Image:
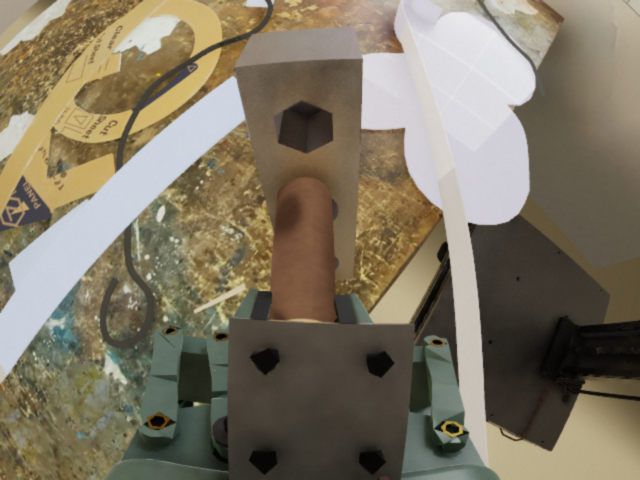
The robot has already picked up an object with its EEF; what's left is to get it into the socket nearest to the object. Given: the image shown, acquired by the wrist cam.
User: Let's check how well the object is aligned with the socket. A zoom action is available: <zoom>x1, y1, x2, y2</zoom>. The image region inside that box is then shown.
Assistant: <zoom>140, 50, 450, 360</zoom>
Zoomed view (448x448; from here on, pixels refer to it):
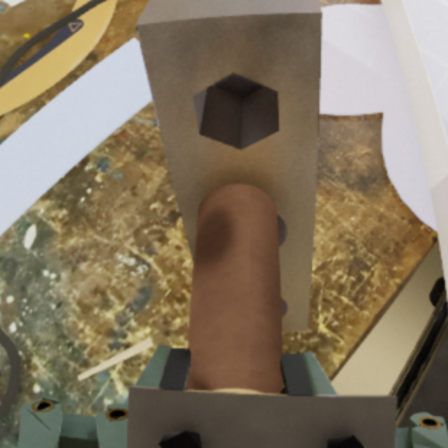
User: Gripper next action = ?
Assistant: Shift the object 5.9 mm right and 22.3 mm farther from the camera. Then guide it straight in.
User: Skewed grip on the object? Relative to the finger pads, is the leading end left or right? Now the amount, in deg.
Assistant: Left, 1°
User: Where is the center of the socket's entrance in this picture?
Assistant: (249, 232)
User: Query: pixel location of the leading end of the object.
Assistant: (237, 207)
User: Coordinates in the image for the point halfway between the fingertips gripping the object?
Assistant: (234, 378)
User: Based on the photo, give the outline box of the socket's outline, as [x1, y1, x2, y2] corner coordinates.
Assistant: [211, 206, 287, 255]
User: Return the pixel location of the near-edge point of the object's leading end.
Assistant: (238, 181)
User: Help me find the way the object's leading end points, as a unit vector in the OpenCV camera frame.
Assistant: [-0.01, -0.82, 0.57]
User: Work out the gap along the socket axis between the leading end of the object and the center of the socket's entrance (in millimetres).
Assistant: 5.0 mm
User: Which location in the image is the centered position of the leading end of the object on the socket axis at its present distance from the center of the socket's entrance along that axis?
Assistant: (249, 240)
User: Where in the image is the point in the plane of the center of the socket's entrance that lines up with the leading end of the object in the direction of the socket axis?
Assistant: (238, 199)
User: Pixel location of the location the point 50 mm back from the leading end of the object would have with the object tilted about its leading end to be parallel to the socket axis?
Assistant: (233, 302)
